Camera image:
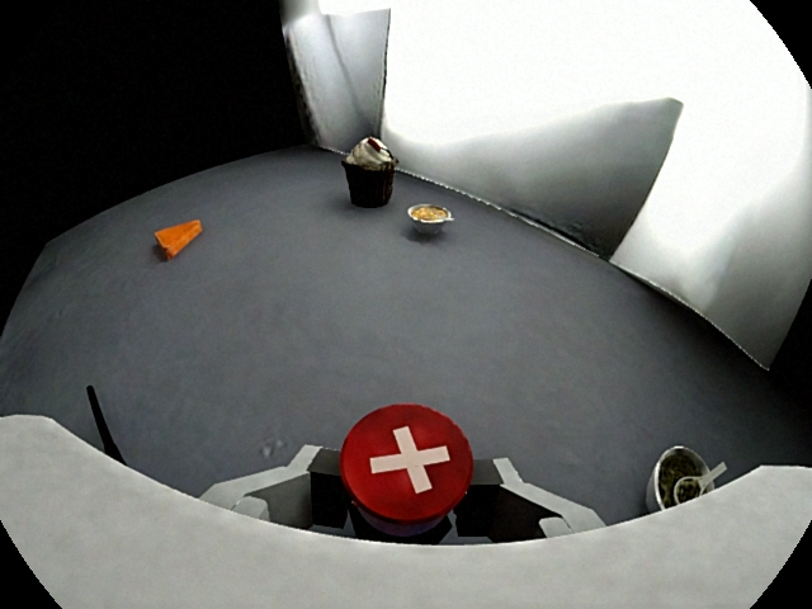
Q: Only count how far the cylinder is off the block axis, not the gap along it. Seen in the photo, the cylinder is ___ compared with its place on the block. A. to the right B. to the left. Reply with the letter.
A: A
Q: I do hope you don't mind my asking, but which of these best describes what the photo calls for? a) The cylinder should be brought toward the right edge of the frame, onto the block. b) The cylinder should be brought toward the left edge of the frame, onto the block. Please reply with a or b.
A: b
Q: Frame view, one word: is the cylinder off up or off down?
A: up
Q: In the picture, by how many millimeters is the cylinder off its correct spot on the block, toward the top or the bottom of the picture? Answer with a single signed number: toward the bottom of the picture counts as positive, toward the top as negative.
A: -9.1 mm
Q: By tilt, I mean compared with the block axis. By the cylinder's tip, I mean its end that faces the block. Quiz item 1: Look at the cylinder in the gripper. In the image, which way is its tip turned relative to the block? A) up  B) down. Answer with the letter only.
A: A
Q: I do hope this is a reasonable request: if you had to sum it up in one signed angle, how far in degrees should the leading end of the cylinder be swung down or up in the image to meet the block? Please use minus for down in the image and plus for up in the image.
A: -2°
